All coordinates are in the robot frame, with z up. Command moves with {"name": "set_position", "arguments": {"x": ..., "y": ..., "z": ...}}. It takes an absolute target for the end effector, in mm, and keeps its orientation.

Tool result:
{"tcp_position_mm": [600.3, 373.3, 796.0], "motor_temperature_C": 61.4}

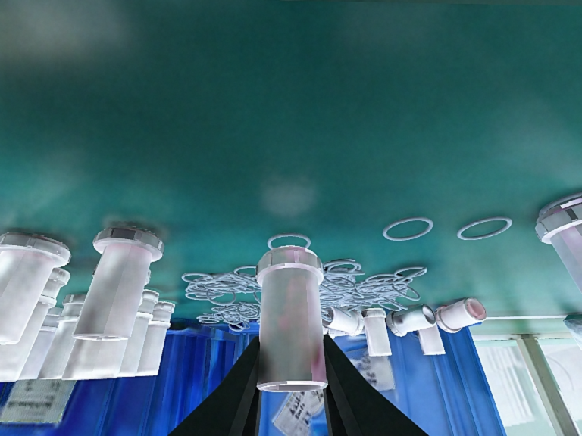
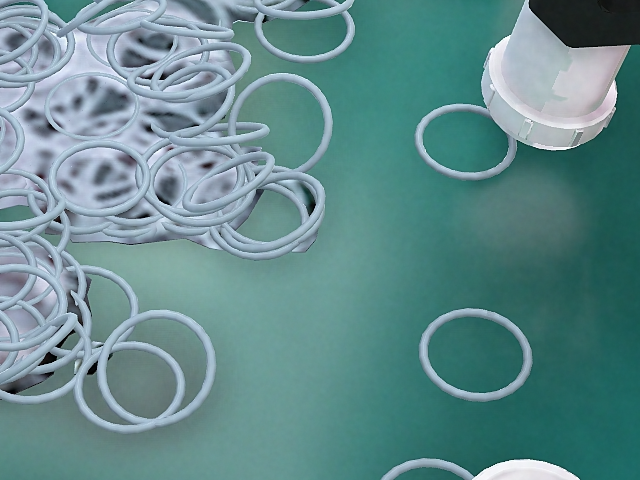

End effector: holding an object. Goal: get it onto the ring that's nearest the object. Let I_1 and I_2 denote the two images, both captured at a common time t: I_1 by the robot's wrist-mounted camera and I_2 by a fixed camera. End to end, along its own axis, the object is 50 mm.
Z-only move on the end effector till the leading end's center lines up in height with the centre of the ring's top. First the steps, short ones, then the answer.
Now at [600.3, 373.3, 796.0]
Move by [0.0, 0.0, -15.1]
x: 600.3 + 0.0 = 600.3
y: 373.3 + 0.0 = 373.3
z: 796.0 - 15.1 = 780.9
Final answer: {"name": "set_position", "arguments": {"x": 600.3, "y": 373.3, "z": 780.9}}
